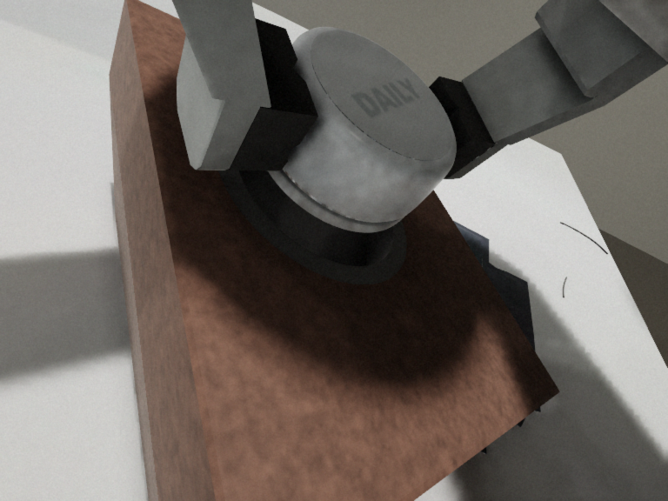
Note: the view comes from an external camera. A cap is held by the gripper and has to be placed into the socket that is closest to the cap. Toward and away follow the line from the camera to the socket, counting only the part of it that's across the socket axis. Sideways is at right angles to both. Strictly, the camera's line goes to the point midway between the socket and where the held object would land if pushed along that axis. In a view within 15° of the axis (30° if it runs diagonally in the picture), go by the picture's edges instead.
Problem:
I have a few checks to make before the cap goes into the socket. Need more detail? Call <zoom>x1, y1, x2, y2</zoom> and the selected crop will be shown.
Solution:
<zoom>120, 20, 480, 380</zoom>
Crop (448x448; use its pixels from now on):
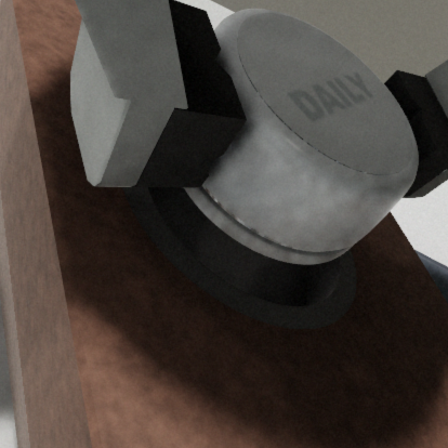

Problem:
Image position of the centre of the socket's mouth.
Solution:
[253, 209]

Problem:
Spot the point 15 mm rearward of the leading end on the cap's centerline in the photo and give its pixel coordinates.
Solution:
[318, 109]

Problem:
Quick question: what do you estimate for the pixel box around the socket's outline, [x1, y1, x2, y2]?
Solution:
[144, 126, 340, 306]

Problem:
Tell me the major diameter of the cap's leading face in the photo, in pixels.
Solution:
223 px

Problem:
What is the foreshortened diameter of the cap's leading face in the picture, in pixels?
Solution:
135 px

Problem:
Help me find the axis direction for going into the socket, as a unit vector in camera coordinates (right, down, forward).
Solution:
[-0.57, 0.56, 0.61]

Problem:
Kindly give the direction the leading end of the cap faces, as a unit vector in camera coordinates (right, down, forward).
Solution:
[-0.49, 0.47, 0.74]

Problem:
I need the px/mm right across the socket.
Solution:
5.0

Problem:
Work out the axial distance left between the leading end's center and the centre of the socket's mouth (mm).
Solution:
9 mm

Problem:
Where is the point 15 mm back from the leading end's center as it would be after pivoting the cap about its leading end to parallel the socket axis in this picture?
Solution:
[323, 106]

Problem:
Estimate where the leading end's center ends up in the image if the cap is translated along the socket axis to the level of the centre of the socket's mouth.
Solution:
[244, 205]

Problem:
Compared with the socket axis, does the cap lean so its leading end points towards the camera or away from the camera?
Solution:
Away

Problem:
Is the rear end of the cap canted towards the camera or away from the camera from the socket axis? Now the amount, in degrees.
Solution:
Towards, 10°

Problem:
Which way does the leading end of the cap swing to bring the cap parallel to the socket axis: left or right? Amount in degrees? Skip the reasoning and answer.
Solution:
Left, 1°

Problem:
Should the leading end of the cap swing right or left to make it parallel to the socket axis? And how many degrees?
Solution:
Left, 1°

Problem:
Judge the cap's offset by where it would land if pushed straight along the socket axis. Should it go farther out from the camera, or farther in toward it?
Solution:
Farther out from the camera, 1 mm.

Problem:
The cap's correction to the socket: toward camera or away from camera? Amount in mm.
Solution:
Away from camera, 1 mm.
